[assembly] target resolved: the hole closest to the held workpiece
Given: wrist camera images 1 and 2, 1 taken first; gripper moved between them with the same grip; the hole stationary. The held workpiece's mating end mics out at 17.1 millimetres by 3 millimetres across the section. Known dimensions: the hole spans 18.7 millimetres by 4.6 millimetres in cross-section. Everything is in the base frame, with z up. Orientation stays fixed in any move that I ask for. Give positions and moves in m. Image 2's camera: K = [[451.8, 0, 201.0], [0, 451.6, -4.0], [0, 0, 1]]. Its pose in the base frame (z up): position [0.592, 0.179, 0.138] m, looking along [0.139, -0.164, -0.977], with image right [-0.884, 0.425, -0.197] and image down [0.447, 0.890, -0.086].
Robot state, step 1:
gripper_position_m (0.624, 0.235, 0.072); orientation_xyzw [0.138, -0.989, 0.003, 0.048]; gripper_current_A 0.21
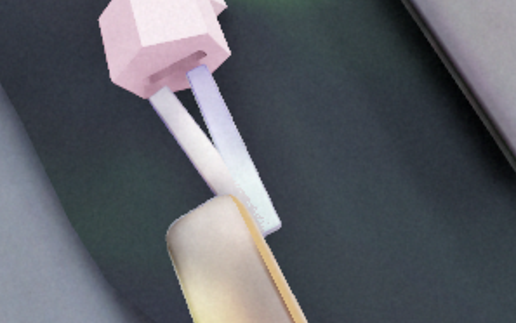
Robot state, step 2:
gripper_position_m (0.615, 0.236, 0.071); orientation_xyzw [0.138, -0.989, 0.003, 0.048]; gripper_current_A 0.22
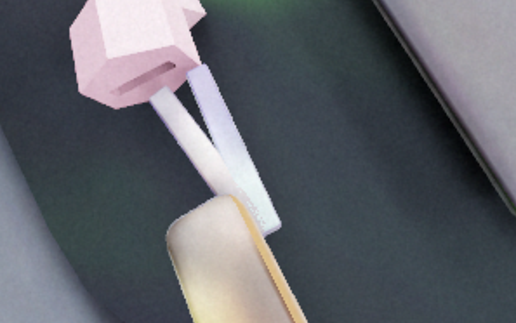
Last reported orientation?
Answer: [0.138, -0.989, 0.003, 0.048]
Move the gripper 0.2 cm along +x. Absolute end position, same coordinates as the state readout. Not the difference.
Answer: (0.617, 0.236, 0.071)
